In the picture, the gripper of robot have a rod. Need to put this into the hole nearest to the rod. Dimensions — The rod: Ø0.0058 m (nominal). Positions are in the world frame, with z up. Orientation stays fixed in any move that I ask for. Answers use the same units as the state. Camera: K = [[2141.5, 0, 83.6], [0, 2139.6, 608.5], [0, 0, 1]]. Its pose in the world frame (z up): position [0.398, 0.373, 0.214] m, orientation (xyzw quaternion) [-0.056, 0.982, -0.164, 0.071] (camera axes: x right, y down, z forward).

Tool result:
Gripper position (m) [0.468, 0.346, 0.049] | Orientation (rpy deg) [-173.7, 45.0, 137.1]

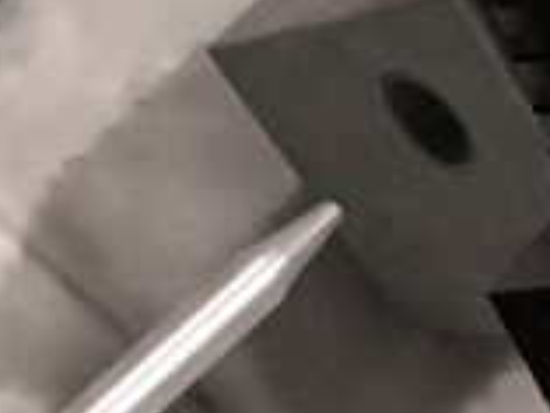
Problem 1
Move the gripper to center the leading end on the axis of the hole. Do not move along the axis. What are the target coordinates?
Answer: [0.468, 0.346, 0.049]
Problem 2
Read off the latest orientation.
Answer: [-173.7, 45.0, 137.1]
